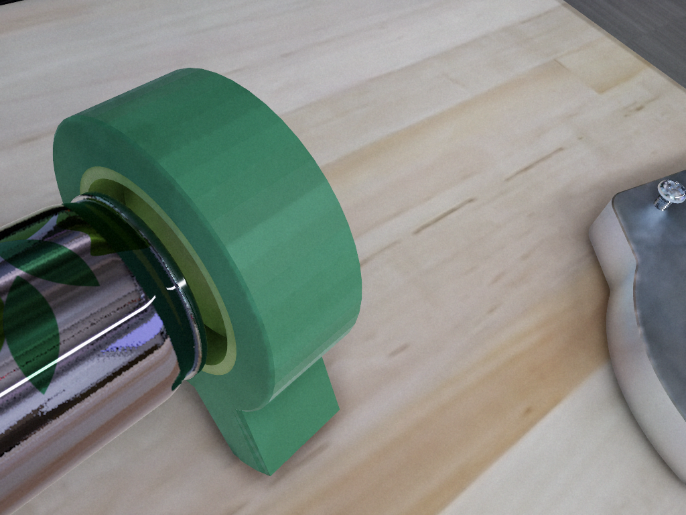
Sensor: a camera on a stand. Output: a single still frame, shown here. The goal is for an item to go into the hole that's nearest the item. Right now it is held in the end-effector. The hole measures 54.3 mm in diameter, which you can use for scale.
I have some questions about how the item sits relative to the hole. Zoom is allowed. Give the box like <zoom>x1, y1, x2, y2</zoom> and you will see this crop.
<zoom>0, 90, 360, 450</zoom>
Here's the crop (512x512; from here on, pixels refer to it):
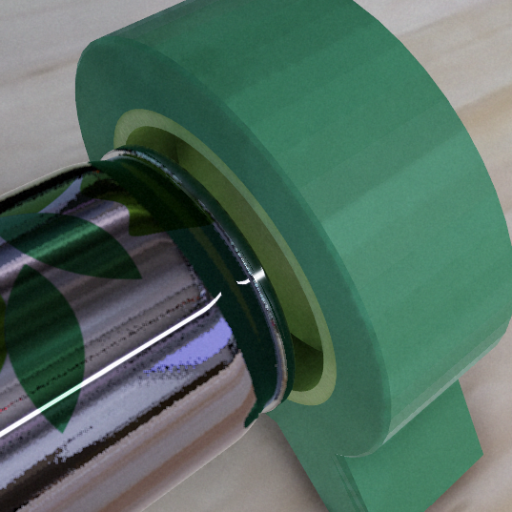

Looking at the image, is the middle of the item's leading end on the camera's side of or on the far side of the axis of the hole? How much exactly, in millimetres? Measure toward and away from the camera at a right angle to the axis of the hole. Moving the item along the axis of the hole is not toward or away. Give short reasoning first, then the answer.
Leading end at (197, 280), hole at (219, 265)
Gap along the axis ≈ 4.8 mm
Pushed straight in, it lands at (220, 265)
Its miss has a component of 0.3 px towards the camera
Scale that way ≈ 1.92 px/mm
Offset = 0.3 / 1.92 = 0.2 mm
Answer: Camera's side, 0.2 mm

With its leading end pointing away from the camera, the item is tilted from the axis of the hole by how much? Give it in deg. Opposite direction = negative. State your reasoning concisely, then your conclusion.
Leading end at (197, 280)
30 mm back along its center line: (33, 376)
If it were straight, that would be at (36, 383)
The difference has a component of 2.0 px towards the camera
At about 0.92 px/mm, that's 2.0 / 0.92 = 2.2 mm
Its tail end leans asin(2.2 / 30) = 4° that way, so its leading end points away from the camera
Answer: 4

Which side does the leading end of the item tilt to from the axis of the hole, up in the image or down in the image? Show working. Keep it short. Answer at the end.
Leading end at (197, 280)
30 mm back along its center line: (33, 376)
If it were straight, that would be at (36, 383)
The difference has a component of 7.4 px up in the image
At about 6.56 px/mm, that's 7.4 / 6.56 = 1.1 mm
Its tail end leans asin(1.1 / 30) = 2° that way, so its leading end points down in the image
Answer: Down
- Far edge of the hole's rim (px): (181, 290)
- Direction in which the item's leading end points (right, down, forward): [0.64, -0.46, 0.61]
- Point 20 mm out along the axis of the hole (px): (119, 329)
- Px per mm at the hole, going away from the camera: 1.9
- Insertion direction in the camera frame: [0.66, -0.51, 0.55]
